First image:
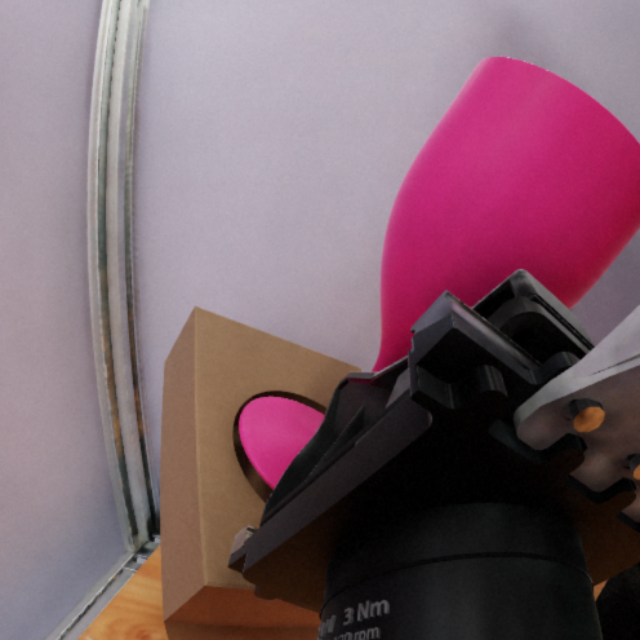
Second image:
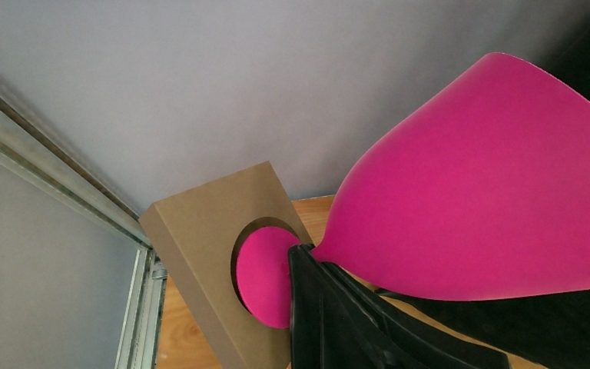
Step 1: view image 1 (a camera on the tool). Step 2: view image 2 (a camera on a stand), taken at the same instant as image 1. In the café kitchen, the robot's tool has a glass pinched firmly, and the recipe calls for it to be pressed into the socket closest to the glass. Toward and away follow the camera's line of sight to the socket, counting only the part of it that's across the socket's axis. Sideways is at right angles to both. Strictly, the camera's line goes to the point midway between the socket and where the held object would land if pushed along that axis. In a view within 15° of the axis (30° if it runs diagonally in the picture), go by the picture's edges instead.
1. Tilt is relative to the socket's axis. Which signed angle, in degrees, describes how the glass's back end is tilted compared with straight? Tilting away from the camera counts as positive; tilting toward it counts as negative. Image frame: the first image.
+9°
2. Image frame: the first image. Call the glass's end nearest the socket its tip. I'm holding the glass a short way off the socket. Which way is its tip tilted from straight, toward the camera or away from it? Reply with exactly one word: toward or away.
toward
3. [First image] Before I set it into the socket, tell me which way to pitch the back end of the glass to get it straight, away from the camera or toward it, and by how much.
Toward the camera by 9°
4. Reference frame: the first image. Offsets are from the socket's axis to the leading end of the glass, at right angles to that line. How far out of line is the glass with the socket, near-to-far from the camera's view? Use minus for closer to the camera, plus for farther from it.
-7 mm
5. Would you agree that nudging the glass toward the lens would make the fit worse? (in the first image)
Yes
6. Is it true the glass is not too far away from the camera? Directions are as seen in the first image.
Yes
